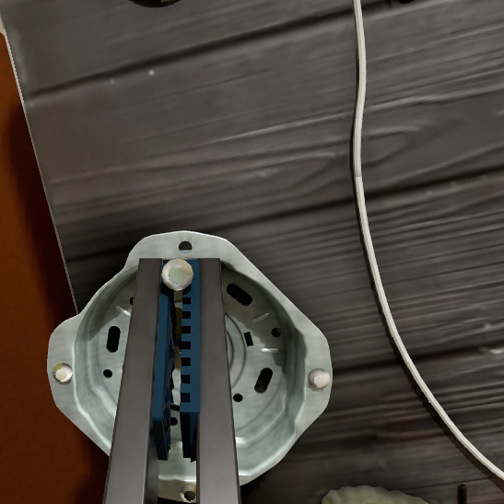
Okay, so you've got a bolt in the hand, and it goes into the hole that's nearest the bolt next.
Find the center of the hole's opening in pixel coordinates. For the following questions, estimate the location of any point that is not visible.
[185, 247]

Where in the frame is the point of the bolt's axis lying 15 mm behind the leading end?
[179, 270]

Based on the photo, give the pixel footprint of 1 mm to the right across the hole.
2.9

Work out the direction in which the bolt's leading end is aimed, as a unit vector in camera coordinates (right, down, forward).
[0.08, -0.07, 0.99]

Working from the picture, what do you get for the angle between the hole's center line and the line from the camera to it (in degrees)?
9

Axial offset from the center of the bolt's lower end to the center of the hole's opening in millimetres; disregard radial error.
Unclear from nearly end-on: probably 25 to 43 mm. A side view would help.

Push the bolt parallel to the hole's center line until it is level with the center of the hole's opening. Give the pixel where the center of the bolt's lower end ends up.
[186, 247]

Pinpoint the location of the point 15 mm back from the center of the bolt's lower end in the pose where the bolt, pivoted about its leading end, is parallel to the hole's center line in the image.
[178, 275]

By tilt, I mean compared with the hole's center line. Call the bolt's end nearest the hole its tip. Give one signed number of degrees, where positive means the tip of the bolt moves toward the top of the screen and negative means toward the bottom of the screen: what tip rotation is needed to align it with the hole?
5

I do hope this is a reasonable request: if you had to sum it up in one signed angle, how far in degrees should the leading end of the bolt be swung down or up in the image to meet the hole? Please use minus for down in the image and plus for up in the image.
+5°

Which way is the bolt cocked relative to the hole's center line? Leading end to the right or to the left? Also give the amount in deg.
1° left
